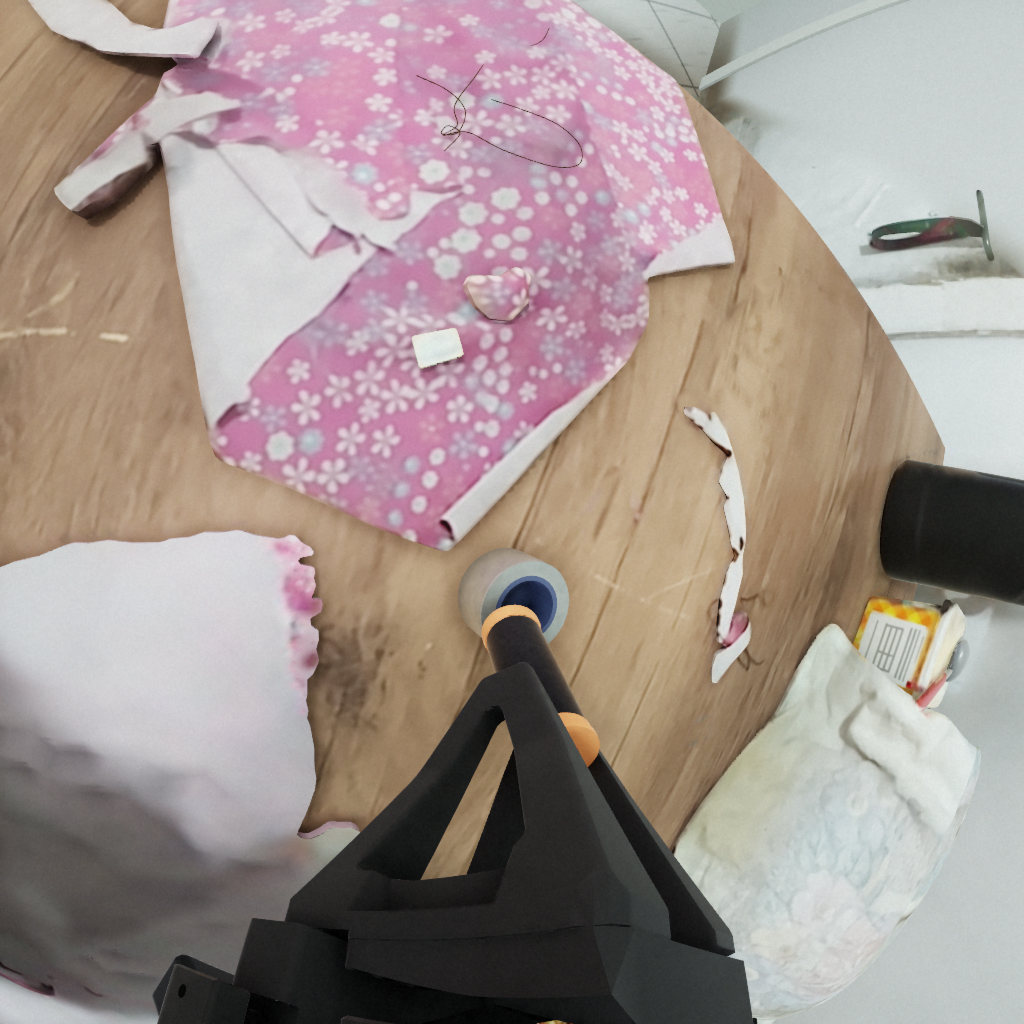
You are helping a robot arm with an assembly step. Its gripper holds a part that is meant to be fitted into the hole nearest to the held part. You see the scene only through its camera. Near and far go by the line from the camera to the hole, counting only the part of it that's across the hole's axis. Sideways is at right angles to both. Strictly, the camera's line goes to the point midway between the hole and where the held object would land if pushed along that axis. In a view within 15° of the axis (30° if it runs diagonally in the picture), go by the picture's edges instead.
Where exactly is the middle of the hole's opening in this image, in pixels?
(527, 609)
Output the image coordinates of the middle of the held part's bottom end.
(510, 629)
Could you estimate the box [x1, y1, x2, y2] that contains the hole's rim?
[499, 580, 552, 638]
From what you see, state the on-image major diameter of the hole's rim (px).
60 px
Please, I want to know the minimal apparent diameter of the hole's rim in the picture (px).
49 px
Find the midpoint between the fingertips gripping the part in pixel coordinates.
(528, 693)
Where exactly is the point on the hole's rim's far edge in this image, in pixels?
(546, 623)
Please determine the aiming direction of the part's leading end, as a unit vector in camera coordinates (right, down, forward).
[-0.21, -0.32, 0.92]
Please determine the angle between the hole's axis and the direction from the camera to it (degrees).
35°
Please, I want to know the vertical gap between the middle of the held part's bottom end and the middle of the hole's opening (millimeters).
7 mm
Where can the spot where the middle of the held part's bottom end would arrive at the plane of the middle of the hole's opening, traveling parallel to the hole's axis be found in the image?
(501, 622)
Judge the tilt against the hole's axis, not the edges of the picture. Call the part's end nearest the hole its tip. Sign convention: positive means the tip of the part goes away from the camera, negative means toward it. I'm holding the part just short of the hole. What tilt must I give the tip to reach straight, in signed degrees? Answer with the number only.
-5
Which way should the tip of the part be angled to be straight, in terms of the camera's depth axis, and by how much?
Toward the camera, 5°
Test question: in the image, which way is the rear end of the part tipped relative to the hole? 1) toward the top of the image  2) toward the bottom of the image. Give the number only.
2
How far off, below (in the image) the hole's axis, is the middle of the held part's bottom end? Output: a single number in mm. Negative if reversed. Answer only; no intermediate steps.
9
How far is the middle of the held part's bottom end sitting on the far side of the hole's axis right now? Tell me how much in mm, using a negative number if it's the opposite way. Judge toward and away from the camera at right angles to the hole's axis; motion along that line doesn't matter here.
-6
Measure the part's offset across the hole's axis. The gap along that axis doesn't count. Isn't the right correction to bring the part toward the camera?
No
